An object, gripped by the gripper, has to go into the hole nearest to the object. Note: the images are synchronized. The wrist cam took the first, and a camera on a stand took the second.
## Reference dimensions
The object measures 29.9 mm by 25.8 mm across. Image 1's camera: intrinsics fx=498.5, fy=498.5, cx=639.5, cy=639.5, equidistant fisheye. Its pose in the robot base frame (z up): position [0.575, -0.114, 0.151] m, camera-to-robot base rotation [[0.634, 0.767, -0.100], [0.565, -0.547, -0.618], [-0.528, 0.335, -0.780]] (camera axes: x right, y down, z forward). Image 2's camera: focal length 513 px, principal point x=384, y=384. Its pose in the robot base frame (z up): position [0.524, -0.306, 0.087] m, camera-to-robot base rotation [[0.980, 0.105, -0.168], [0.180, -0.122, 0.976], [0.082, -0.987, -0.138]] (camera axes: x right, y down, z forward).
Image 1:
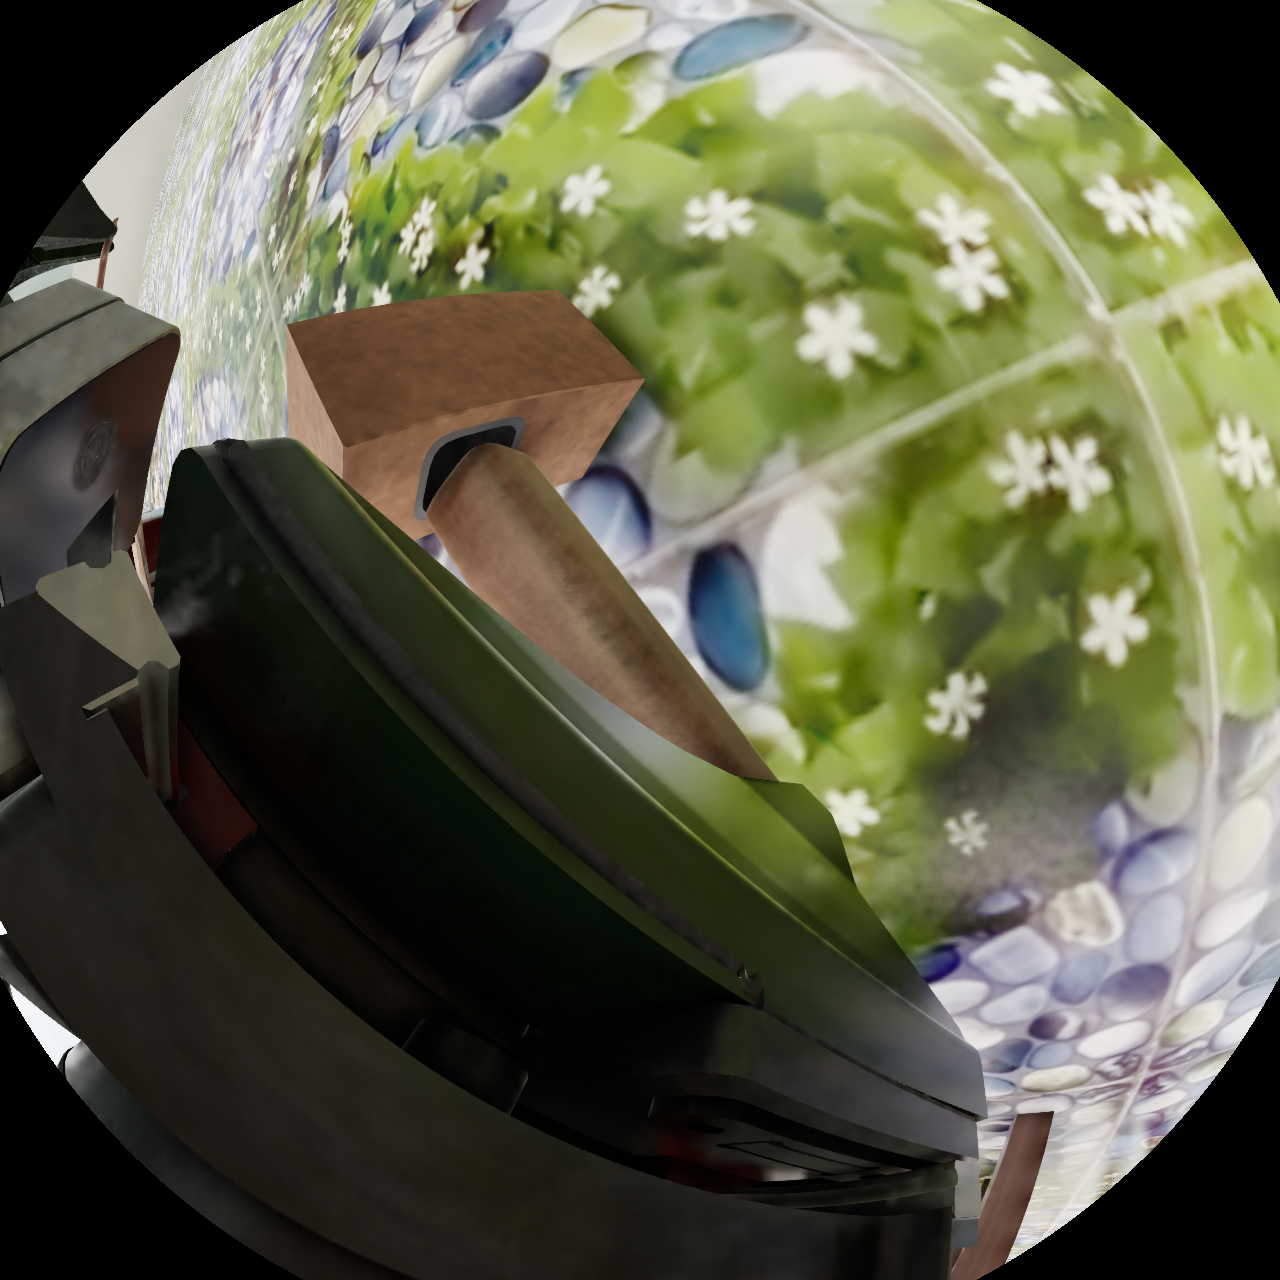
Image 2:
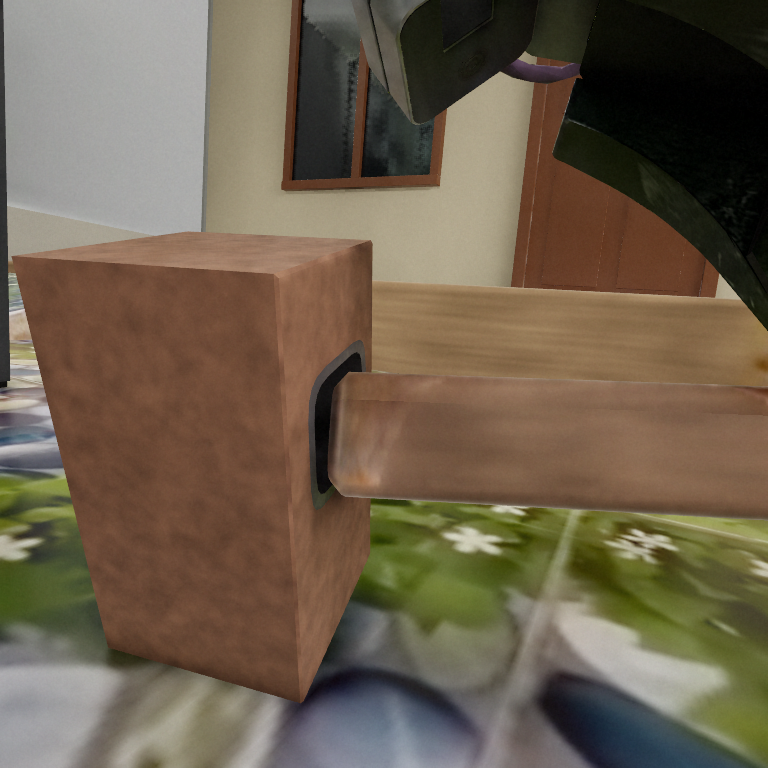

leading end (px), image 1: x=474, y=480
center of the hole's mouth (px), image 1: x=468, y=470
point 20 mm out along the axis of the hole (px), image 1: x=504, y=523
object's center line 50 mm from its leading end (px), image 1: x=570, y=617
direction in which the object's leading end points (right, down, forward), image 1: [-0.59, -0.79, 0.17]
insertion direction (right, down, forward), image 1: [-0.59, -0.81, 0.05]
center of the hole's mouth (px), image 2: x=341, y=419
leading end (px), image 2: x=343, y=435
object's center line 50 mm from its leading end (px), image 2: x=578, y=444
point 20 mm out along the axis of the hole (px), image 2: x=427, y=431
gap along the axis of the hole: 2 mm
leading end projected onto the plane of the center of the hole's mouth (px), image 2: x=336, y=434
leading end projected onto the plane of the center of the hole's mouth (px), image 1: x=471, y=476
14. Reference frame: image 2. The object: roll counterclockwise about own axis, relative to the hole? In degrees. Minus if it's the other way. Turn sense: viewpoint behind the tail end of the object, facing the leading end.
-31
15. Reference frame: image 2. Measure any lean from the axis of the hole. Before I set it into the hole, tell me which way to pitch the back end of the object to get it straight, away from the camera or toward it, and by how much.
Toward the camera by 4°
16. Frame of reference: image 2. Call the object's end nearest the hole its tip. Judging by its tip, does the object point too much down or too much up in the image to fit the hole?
down
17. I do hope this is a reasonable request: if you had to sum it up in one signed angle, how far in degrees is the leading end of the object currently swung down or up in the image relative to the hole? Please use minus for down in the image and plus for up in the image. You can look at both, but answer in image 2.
-6°
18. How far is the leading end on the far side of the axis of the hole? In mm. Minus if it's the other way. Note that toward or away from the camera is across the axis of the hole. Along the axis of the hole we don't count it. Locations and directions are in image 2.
-2
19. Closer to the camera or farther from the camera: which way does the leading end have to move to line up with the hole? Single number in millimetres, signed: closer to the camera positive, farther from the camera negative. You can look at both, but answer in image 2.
-2
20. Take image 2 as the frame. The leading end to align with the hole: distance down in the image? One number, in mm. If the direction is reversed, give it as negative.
-3
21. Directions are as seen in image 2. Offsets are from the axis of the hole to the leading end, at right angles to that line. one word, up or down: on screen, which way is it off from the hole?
down
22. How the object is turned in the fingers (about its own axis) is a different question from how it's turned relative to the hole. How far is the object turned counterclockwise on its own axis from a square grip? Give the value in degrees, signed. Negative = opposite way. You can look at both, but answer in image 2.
-4
